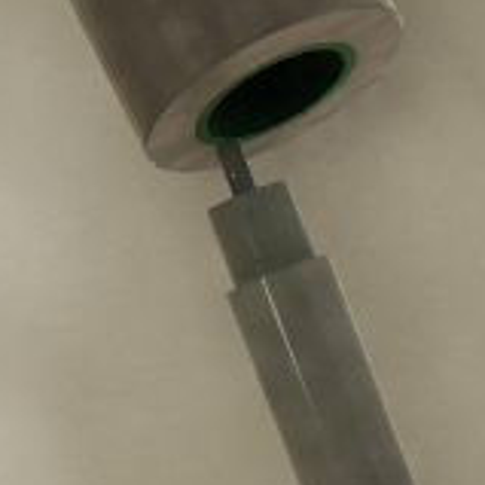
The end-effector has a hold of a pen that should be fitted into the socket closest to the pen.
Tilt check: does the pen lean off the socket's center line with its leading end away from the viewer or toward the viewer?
toward
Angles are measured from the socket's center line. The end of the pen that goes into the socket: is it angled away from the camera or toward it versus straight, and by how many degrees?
Toward the camera, 11.3°
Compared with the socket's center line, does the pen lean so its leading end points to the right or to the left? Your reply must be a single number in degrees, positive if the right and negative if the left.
6.6
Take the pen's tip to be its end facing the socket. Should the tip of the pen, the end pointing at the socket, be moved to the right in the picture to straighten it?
No
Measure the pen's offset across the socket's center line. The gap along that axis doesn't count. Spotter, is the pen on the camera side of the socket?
Yes
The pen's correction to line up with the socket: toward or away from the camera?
Away
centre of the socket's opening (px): [276, 95]
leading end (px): [224, 138]
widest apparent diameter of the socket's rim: 155 px
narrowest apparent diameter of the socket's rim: 56 px
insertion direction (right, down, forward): [-0.44, -0.86, 0.27]
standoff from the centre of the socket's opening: 3 mm
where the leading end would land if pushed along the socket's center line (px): [213, 118]
